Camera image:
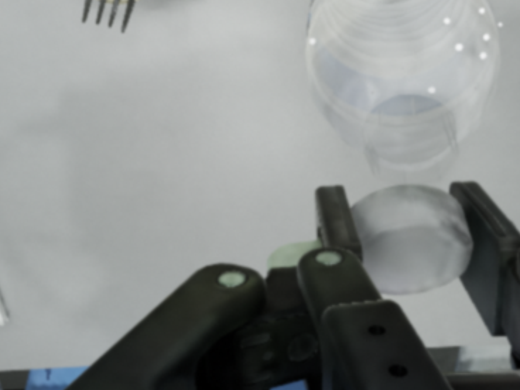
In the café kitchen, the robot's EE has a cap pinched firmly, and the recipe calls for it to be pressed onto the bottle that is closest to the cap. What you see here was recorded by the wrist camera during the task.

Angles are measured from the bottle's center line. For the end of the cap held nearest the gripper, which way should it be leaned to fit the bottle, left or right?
left

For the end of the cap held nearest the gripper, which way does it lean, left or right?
right

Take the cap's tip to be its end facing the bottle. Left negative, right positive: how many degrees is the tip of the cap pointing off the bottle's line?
-6.0°

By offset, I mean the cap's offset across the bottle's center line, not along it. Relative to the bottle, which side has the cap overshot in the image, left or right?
Left

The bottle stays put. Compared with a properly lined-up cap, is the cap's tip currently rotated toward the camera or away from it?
The tip is rotated 11.9° toward the camera.

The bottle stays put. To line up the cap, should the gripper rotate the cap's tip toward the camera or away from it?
Rotate the tip 11.9° away from the camera.

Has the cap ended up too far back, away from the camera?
Yes
